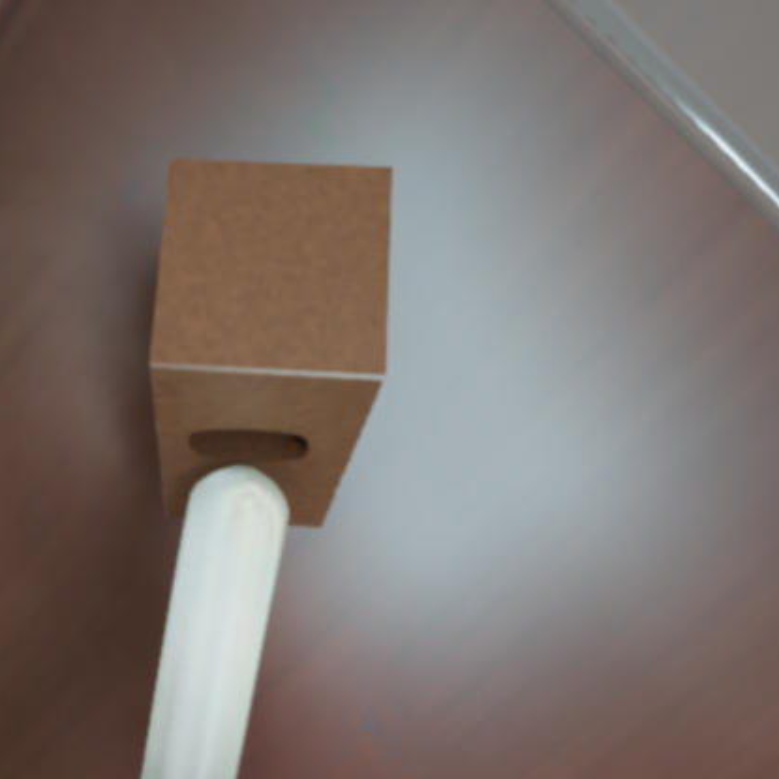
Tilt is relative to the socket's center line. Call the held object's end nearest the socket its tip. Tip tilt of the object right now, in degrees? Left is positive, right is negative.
-6°
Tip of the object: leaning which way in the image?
Right
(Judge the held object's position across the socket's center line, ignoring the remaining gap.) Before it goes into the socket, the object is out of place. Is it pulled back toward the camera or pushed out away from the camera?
Pushed out
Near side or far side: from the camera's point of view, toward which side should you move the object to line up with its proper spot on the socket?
Near side
